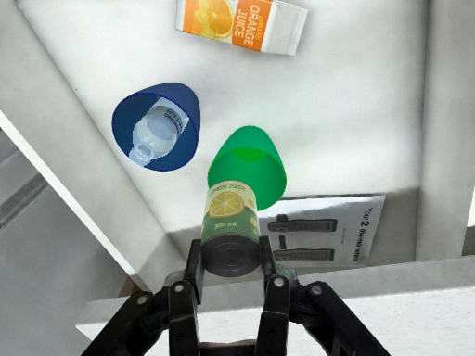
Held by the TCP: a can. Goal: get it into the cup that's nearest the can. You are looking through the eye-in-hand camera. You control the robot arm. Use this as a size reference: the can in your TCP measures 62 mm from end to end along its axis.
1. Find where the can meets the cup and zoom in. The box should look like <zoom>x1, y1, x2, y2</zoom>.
<zoom>120, 50, 350, 280</zoom>
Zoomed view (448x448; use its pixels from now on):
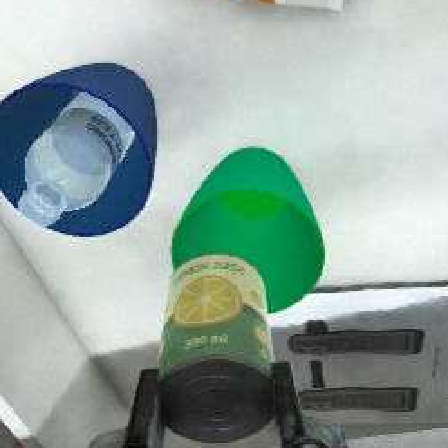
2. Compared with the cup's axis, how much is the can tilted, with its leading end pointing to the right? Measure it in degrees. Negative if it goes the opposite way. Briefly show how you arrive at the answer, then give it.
Leading end at [215, 290]
50 mm back along its center line: [216, 377]
If it were straight, that would be at [201, 379]
The difference has a component of 14.0 px to the right
At about 2.77 px/mm, that's 14.0 / 2.77 = 5.1 mm
Its rear end leans asin(5.1 / 50) = 6° that way, so its leading end points to the left
=> -6
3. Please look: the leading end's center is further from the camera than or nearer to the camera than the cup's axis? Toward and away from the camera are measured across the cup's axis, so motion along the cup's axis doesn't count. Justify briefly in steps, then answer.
Leading end at [215, 290], cup at [247, 258]
Gap along the axis ≈ 37.1 mm
Pushed straight in, it lands at [223, 243]
Its miss has a component of 12.3 px nearer to the camera
Scale that way ≈ 1.63 px/mm
Offset = 12.3 / 1.63 = 7.5 mm
=> Nearer
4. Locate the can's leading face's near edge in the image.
[219, 251]
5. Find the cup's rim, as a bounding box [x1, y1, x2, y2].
[173, 193, 322, 314]
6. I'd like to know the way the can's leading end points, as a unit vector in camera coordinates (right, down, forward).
[-0.02, -0.56, 0.83]
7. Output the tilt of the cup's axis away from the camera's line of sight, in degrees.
36 degrees
